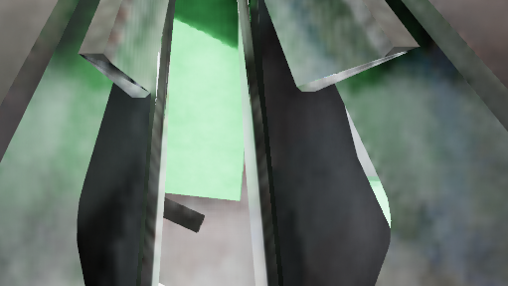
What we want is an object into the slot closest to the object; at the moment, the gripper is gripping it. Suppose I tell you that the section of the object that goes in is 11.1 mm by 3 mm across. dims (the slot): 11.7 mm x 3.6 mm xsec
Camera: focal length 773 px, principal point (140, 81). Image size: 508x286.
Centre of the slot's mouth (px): (166, 208)
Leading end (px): (202, 189)
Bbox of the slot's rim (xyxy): [127, 184, 205, 233]
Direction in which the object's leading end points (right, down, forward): [0.04, 0.73, 0.69]
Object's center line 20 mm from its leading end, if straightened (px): (241, 97)
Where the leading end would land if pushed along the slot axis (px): (187, 226)
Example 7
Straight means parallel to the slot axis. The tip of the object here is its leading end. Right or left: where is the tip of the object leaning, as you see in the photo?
right
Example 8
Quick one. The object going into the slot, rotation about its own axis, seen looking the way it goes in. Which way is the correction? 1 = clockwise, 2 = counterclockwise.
1
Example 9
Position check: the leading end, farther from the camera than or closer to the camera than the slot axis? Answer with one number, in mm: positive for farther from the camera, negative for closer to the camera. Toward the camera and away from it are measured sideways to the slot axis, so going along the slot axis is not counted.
-2
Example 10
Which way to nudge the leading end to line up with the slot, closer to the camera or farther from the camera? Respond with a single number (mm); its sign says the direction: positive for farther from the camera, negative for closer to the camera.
2
